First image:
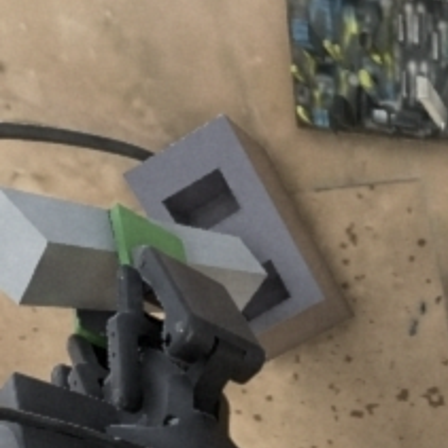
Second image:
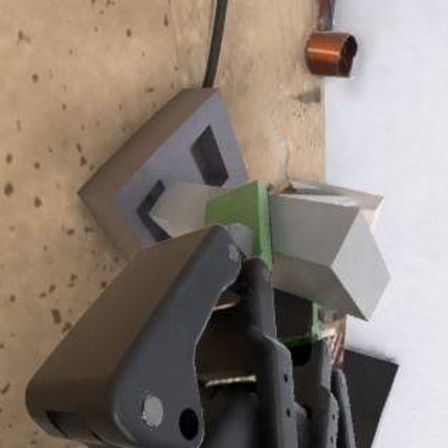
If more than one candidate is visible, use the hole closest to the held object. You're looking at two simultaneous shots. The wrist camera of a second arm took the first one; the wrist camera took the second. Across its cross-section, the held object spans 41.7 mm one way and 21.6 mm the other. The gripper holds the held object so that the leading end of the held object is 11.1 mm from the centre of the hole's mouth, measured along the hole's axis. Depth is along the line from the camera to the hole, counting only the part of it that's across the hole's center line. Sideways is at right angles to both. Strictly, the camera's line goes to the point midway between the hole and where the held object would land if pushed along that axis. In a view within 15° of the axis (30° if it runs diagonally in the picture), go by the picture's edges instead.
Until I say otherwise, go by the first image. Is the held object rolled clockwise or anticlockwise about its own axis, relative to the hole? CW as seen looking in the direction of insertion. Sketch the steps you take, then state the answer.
Across its leading end, its midline runs from [221, 261] to [251, 297]
Matched to the hole, that would run from [222, 259] to [250, 299]
So it's rolled about 8° anticlockwise
Final answer: anticlockwise
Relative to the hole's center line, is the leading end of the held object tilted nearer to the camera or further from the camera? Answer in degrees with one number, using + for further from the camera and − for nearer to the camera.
-1
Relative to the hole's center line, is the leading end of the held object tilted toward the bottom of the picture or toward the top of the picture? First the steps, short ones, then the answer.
Leading end at [236, 279]
50 mm back along its center line: [152, 268]
If it were straight, that would be at [153, 238]
The difference has a component of 29.5 px toward the bottom of the picture
At about 2.06 px/mm, that's 29.5 / 2.06 = 14.3 mm
Its back end leans asin(14.3 / 50) = 17° that way, so its leading end points toward the top of the picture
Final answer: up
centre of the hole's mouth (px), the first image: [254, 294]
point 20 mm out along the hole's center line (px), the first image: [226, 280]
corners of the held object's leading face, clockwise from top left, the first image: [238, 237], [269, 275], [235, 318], [205, 283]
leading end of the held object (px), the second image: [183, 221]
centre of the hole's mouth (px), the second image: [163, 221]
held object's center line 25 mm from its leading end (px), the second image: [211, 229]
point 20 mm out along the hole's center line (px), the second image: [191, 228]
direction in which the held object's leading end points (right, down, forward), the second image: [-0.72, -0.19, 0.67]
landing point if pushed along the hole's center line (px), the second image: [168, 218]
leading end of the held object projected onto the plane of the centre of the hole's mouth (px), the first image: [251, 287]
